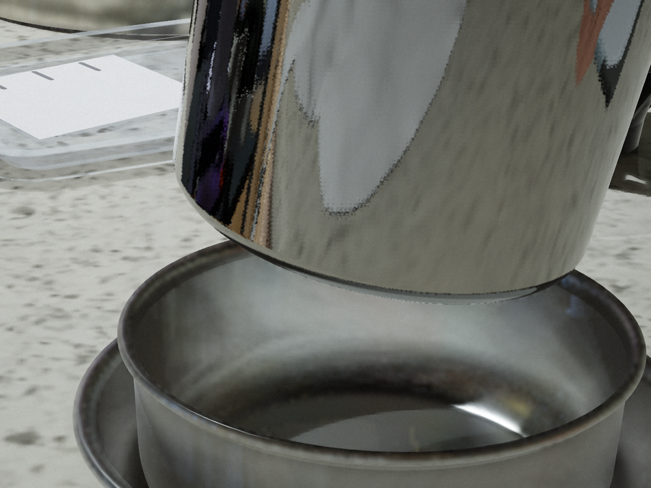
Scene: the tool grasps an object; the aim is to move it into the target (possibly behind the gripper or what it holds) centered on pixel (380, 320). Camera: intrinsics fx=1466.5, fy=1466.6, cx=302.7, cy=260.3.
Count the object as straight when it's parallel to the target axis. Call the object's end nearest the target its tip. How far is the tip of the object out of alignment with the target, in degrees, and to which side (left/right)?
10 degrees, left
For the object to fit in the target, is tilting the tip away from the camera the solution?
No
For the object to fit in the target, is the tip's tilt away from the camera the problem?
Yes
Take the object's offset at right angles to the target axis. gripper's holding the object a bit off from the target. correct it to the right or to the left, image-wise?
to the right
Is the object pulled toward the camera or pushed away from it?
pushed
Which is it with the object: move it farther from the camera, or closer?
Move it closer to the camera, 10.8 mm.
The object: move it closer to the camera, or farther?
Closer
